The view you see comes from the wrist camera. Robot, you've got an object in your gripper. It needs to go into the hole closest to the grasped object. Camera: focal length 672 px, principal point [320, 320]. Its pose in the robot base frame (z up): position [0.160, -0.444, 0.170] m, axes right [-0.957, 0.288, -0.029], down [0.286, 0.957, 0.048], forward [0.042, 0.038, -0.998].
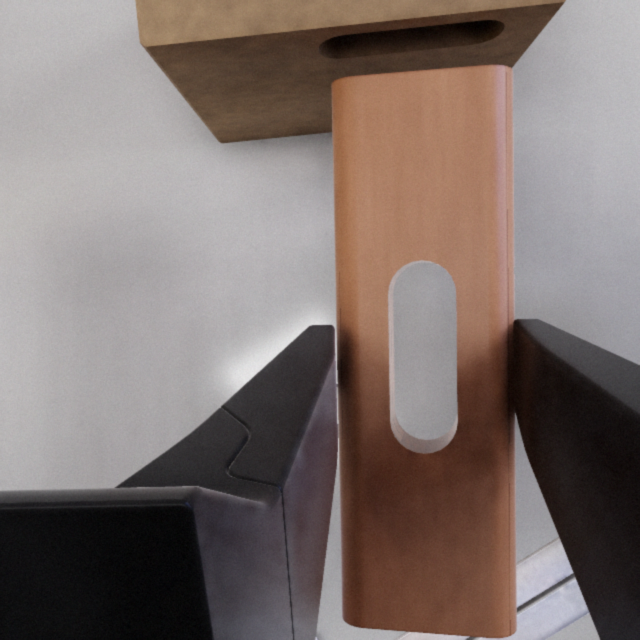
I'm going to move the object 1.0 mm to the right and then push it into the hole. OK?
Not yet. That move goes the wrong way. Tilt the object's back end 4 degrees to the right, pivoting on its leading end. Roll it 10 degrees clockwise, as seen from its back end. Shift the object 1.0 mm to the left. Then slide it straight in.
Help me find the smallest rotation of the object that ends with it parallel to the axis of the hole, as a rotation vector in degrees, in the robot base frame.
[0, 0, 4]
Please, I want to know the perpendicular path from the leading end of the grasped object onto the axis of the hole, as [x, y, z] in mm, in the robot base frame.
[1.0, -0.2, -0.3]
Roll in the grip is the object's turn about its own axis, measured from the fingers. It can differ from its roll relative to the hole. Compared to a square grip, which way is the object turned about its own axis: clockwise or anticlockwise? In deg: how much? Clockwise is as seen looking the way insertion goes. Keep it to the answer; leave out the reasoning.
10 degrees anticlockwise
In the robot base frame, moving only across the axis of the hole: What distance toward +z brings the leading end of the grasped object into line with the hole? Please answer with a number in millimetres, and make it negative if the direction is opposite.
-0.3
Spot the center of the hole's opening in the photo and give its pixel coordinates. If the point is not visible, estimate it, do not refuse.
[410, 40]
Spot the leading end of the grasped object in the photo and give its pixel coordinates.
[420, 79]
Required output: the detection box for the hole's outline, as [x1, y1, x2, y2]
[318, 20, 503, 58]
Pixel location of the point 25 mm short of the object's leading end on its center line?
[422, 235]
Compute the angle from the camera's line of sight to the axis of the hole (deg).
71
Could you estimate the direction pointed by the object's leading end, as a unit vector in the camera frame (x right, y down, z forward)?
[-0.02, -1.00, -0.05]
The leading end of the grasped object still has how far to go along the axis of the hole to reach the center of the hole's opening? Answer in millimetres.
6.5 mm
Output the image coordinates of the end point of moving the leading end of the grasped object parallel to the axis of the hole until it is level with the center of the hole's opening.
[416, 38]
